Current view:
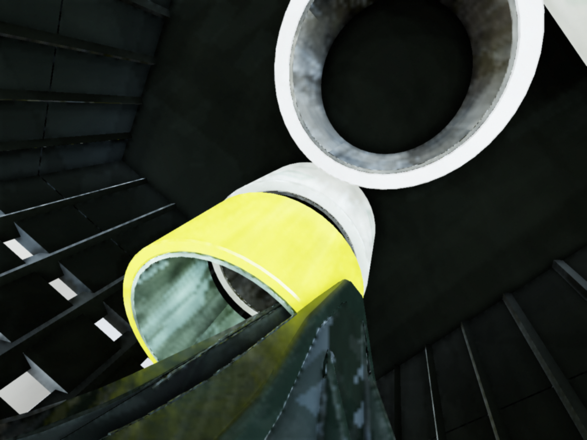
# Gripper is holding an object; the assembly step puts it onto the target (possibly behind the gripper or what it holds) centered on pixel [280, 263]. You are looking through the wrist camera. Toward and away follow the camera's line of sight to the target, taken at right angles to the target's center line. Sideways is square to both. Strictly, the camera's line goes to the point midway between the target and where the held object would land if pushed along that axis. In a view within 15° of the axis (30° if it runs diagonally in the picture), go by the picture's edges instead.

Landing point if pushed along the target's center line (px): [281, 265]
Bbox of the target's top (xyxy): [208, 180, 367, 333]
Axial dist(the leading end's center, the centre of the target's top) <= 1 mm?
No
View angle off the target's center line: 37°
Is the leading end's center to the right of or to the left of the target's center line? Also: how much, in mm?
1 mm right
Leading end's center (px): [272, 277]
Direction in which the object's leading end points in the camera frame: [0.36, -0.40, 0.85]
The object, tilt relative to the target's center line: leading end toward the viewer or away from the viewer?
Toward
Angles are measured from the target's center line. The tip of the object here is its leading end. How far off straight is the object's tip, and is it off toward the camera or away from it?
4°, toward the camera
